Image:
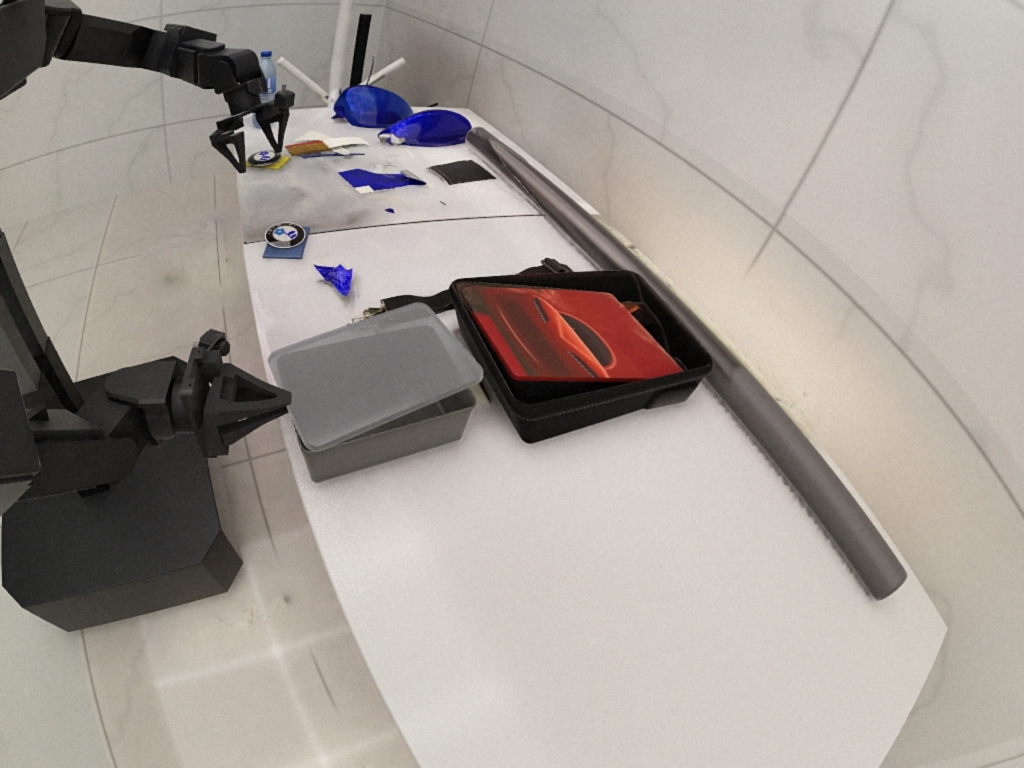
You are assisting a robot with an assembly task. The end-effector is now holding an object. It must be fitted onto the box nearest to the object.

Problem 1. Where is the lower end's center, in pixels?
[372, 369]
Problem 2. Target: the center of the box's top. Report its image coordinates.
[373, 380]
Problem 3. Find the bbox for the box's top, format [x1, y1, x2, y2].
[274, 323, 480, 455]
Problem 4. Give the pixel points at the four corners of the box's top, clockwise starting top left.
[274, 355], [431, 323], [480, 405], [302, 455]
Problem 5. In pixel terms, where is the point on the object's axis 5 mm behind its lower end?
[372, 365]
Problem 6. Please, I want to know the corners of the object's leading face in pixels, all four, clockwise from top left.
[265, 359], [423, 304], [487, 379], [309, 455]
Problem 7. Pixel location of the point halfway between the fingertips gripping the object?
[292, 401]
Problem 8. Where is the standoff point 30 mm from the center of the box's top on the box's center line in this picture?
[374, 361]
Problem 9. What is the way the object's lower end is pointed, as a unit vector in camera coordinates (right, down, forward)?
[-0.16, 0.67, 0.72]
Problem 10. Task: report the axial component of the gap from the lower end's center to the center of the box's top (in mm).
20.0 mm
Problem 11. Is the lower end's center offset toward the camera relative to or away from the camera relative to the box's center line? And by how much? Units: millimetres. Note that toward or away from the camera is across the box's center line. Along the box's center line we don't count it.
Toward, 1.4 mm
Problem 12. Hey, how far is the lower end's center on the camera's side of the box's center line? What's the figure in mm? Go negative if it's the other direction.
+1.4
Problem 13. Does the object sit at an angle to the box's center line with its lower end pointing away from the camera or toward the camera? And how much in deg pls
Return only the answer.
Toward, 1°
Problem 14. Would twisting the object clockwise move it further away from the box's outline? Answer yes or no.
No
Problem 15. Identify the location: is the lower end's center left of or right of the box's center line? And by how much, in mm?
Left, 1.7 mm
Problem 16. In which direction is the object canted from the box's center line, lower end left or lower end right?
Right
